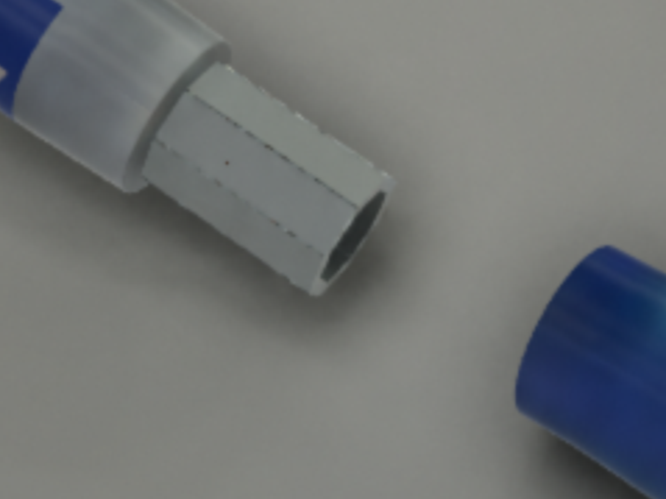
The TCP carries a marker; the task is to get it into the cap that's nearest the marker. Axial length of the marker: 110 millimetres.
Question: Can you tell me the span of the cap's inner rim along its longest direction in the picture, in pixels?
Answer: 173
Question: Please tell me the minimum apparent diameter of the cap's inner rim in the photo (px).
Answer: 55
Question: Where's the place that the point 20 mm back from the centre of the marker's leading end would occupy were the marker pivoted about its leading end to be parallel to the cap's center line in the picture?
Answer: [174, 135]
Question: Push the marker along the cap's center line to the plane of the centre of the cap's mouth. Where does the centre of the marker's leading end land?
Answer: [558, 352]
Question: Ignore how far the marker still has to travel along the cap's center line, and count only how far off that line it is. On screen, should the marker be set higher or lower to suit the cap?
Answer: higher
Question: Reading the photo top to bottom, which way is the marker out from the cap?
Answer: Toward the bottom
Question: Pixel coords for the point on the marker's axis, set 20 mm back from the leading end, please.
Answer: [168, 110]
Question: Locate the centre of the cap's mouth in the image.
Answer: [568, 330]
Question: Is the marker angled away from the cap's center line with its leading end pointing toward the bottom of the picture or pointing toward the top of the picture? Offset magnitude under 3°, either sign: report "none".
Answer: down
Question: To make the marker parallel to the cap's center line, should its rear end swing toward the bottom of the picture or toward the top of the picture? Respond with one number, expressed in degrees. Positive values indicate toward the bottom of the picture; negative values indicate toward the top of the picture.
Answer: 4.9
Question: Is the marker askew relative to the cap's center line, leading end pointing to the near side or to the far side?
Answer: far side
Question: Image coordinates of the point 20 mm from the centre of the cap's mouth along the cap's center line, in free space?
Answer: [372, 221]
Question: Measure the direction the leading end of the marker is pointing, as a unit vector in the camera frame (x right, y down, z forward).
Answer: [0.80, 0.54, -0.26]
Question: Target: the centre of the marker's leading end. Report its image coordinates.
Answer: [353, 237]
